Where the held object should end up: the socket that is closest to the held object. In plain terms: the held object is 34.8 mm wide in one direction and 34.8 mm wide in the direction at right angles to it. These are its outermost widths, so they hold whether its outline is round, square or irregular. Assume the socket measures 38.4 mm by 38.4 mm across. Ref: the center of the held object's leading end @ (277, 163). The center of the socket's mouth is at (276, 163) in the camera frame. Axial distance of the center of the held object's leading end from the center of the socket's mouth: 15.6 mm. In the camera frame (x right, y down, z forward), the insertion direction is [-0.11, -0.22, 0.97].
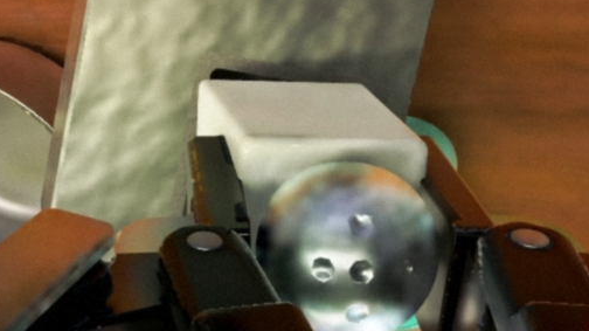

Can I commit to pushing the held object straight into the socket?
No. Swing the held object's tail end 6.1 degrees right and 2.5 degrees toward the bottom of the picture, pivoting on its leading end. Roll it 9.0 degrees clockwise, as seen from its tail end. Shift the held object 0.38 cm right and 0.39 cm toward the bottom of the picture. Then guide it straight in.

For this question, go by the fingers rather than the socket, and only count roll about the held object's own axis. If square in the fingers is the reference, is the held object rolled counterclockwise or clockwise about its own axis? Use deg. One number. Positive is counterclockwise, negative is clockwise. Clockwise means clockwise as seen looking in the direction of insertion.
-1.7
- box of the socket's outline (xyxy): [178, 67, 375, 255]
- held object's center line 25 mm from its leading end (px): (296, 188)
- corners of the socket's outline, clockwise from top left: (212, 67), (375, 95), (337, 255), (178, 231)
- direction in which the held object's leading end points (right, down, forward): [-0.01, -0.17, 0.98]
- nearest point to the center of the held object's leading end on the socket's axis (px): (294, 180)
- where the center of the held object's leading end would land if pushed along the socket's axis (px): (260, 147)
